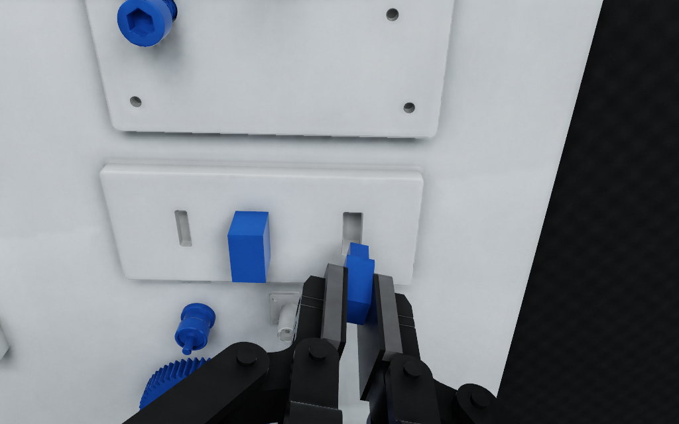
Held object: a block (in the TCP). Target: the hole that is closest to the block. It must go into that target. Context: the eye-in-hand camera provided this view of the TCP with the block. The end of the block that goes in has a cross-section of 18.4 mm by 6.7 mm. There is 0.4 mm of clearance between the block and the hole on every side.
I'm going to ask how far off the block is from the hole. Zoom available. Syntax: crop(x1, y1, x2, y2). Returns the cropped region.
crop(270, 160, 440, 330)
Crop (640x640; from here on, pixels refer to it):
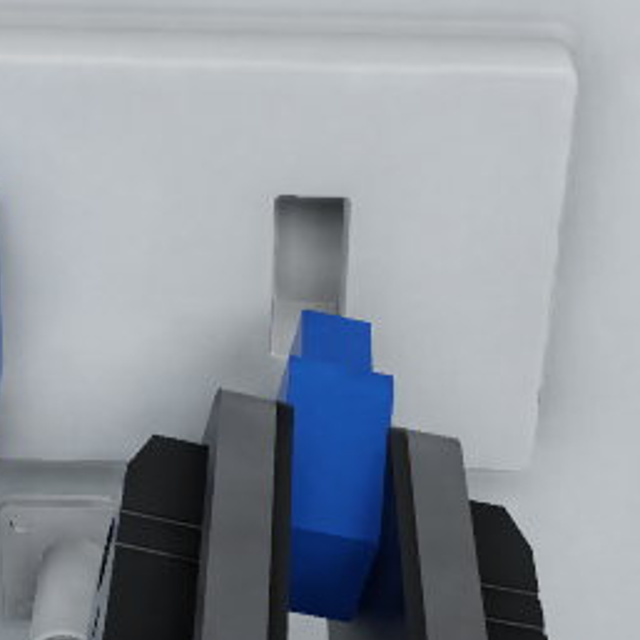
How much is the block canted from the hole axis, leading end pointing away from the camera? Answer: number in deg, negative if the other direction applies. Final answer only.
-1
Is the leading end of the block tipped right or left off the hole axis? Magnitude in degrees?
1° right
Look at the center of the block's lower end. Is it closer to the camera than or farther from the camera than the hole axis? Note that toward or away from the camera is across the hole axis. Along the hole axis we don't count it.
Farther
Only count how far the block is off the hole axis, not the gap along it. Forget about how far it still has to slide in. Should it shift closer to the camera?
Yes
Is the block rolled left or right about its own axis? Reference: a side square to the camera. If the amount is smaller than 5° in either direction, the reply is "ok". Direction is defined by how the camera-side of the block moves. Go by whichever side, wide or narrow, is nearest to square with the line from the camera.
Right
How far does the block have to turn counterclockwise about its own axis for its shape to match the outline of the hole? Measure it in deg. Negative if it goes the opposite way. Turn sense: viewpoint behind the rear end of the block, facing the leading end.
13
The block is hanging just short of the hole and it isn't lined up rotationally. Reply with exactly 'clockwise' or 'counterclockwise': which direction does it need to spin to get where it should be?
counterclockwise
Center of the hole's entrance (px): (310, 279)
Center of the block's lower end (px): (313, 390)
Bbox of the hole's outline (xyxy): [273, 198, 349, 355]
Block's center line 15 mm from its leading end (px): (314, 492)
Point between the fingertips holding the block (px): (311, 539)
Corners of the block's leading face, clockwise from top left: (302, 308), (371, 322), (323, 467), (258, 454)
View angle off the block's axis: 38°
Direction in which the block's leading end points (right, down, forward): [0.02, -0.54, 0.84]
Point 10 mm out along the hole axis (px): (311, 337)
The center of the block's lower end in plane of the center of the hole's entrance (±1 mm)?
No
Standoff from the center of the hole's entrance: 11.9 mm
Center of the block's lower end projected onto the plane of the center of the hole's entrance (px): (312, 319)
